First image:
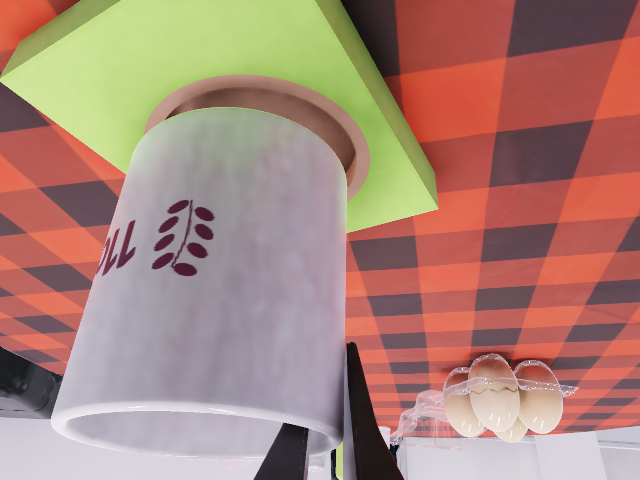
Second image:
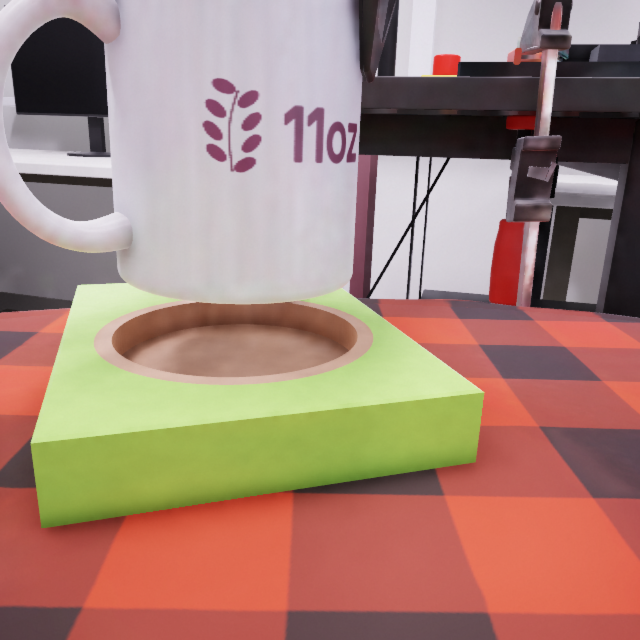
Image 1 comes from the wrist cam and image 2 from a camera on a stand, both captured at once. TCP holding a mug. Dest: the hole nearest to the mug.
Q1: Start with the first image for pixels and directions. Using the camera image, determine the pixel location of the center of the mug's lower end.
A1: (242, 181)
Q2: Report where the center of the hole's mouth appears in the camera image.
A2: (258, 164)
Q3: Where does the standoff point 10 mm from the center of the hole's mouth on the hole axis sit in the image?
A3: (255, 182)
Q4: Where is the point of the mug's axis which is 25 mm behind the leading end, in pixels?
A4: (234, 234)
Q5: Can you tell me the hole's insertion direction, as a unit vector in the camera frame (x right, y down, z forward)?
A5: [0.04, -0.85, 0.53]
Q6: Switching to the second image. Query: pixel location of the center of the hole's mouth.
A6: (238, 331)
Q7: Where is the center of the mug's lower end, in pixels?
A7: (238, 275)
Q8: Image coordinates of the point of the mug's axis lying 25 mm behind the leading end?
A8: (239, 206)
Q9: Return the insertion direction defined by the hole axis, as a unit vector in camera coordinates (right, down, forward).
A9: [-0.03, 0.95, 0.30]
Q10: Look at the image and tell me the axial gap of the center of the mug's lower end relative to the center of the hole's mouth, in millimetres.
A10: 18
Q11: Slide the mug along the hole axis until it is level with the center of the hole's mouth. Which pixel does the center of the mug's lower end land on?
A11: (238, 322)
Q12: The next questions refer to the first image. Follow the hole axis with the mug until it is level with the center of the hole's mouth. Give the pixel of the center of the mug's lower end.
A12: (247, 147)
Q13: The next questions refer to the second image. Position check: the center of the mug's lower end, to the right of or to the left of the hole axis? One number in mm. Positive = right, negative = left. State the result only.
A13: 0
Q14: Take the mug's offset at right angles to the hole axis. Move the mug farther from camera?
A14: No
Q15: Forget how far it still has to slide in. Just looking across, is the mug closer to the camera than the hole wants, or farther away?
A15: farther away
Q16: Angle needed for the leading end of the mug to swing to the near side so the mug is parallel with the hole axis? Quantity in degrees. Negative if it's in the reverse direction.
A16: 0.5
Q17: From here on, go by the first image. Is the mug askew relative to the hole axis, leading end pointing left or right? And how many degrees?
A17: 1.2° left
